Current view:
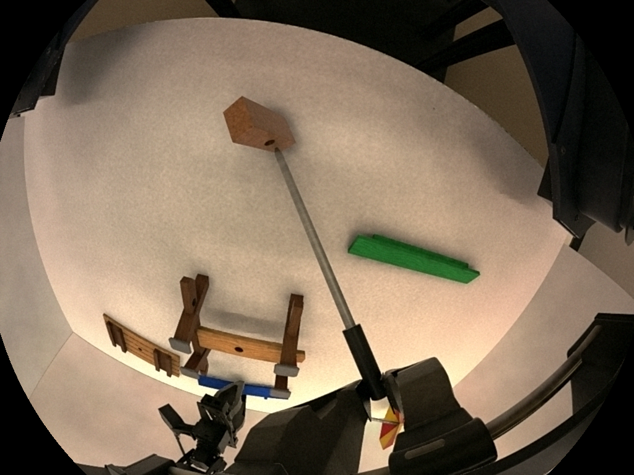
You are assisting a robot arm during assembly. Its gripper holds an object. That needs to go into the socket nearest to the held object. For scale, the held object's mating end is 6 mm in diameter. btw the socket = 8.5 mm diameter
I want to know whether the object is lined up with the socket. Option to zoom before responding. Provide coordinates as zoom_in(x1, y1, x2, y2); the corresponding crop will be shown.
zoom_in(200, 100, 300, 200)
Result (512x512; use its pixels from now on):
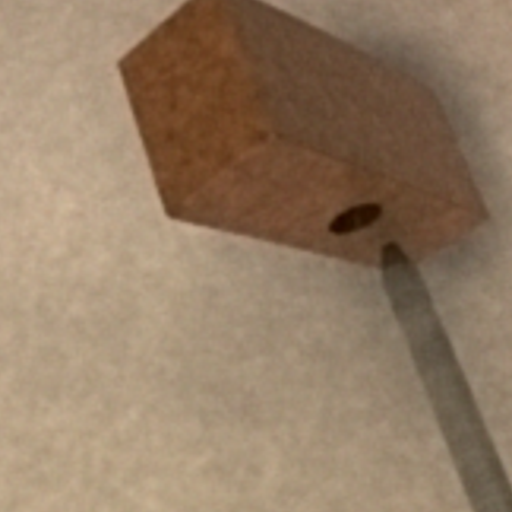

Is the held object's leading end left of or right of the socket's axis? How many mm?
right, 3.0 mm

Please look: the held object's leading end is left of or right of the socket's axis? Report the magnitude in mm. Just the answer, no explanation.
right, 3.0 mm

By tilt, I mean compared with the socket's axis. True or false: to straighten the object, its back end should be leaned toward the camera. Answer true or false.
false

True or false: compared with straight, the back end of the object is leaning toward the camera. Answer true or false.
true

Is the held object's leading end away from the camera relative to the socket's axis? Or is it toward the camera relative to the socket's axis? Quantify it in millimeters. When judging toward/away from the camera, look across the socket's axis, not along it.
away, 9.4 mm

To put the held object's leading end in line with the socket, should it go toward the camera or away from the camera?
toward

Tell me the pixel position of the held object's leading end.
(388, 247)

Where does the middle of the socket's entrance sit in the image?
(355, 218)

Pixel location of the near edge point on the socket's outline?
(350, 207)

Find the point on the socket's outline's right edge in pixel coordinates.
(382, 207)

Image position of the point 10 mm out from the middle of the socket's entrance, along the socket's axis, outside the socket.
(378, 276)

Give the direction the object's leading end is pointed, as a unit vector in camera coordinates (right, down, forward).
[-0.37, -0.87, 0.34]

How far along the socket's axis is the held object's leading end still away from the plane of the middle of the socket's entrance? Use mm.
2.3 mm

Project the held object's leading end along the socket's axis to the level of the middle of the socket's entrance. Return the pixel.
(383, 235)

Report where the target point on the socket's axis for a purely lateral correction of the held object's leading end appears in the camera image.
(360, 231)
